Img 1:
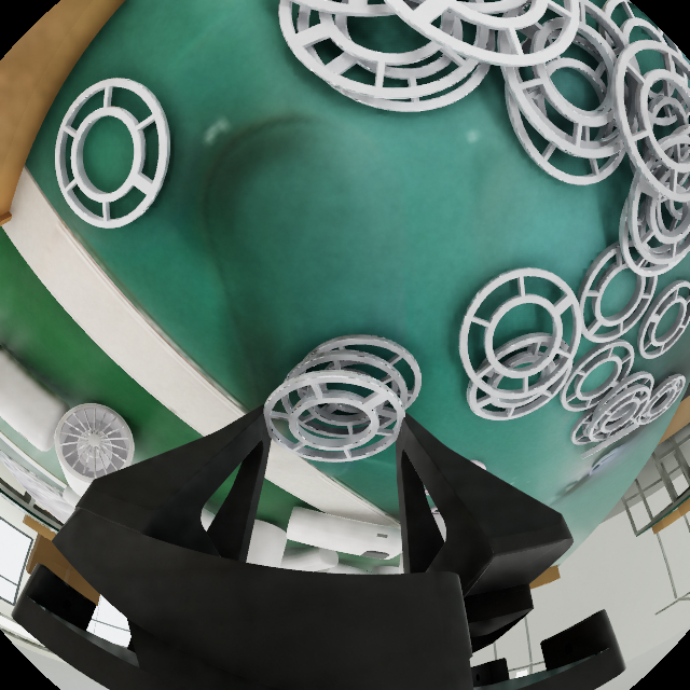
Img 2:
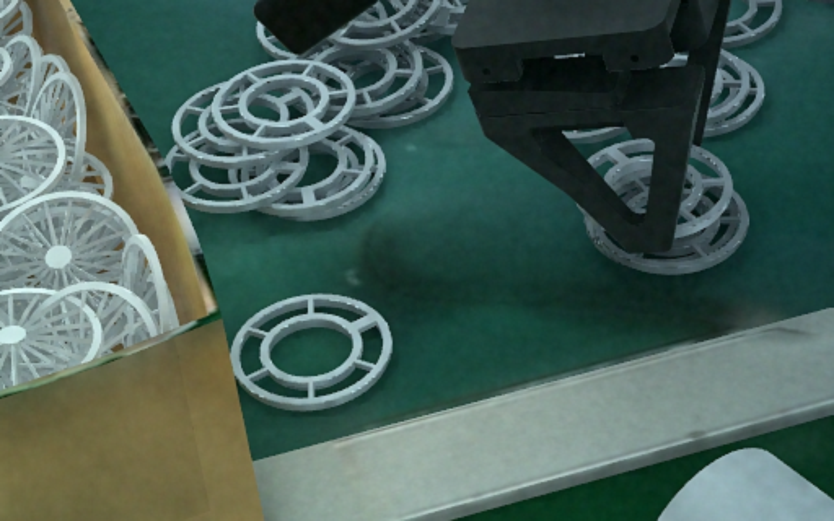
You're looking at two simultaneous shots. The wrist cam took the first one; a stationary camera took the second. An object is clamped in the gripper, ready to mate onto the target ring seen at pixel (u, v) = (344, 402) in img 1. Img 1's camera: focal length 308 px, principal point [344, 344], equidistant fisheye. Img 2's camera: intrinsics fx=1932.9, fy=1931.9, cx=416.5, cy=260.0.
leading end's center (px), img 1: [334, 417]
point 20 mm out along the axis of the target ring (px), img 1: [344, 443]
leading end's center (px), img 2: [652, 194]
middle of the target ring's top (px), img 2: [669, 216]
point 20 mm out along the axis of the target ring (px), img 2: [670, 169]
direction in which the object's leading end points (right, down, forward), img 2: [0.08, 0.78, 0.62]
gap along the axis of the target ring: 0.0121 m
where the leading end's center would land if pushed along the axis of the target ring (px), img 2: [652, 222]
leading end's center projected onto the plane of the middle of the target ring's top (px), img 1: [334, 394]
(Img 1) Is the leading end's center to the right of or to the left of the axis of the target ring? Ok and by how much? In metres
left, 0.0040 m
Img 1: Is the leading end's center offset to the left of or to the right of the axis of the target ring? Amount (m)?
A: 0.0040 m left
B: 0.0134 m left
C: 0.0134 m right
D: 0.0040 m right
A
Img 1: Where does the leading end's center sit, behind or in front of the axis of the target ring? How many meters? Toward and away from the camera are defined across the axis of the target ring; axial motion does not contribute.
in front, 0.0052 m
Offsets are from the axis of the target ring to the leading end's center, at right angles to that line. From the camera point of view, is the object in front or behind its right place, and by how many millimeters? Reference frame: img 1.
In front, 5.2 mm
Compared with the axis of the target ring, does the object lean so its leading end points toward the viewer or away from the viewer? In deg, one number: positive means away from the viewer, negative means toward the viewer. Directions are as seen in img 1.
0.3
